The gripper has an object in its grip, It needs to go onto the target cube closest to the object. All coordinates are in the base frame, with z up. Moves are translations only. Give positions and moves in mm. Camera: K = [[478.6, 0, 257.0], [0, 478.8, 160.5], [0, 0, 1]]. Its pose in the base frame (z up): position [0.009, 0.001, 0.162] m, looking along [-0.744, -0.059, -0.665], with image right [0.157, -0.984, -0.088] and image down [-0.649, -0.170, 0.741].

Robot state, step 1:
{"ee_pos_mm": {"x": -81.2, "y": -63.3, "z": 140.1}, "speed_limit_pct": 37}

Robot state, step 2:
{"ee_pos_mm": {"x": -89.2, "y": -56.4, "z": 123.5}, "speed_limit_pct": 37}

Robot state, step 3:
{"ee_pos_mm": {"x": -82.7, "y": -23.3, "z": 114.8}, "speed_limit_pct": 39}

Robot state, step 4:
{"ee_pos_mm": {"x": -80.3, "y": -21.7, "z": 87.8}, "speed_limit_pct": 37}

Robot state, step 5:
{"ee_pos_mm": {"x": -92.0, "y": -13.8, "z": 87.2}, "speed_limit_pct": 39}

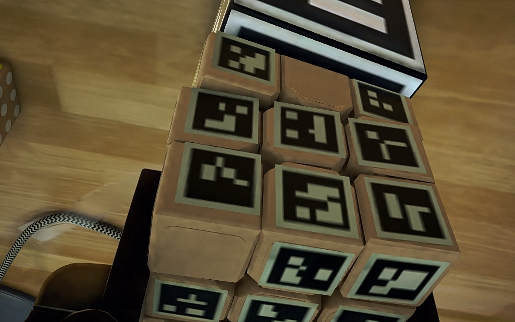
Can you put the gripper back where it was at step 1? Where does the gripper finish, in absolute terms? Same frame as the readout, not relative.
{"x": -81.2, "y": -63.3, "z": 140.1}

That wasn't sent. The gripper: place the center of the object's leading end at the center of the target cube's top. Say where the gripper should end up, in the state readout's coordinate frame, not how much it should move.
{"x": -87.7, "y": -16.4, "z": 81.3}

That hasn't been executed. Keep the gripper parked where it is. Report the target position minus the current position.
{"x": 0.0, "y": 0.0, "z": 0.0}
